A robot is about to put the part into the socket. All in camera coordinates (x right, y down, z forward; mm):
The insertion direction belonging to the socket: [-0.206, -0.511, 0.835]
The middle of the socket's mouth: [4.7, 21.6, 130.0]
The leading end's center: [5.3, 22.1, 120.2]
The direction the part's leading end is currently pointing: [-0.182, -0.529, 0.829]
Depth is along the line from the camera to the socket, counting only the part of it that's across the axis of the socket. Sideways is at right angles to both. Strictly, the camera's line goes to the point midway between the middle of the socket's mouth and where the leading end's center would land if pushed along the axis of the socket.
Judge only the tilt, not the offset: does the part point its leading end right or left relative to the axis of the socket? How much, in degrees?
right, 2°
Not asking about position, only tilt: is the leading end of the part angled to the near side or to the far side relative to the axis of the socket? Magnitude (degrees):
near side, 1°
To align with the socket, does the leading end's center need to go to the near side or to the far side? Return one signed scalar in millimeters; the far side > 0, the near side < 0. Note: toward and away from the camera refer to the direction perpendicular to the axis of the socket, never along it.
4.8
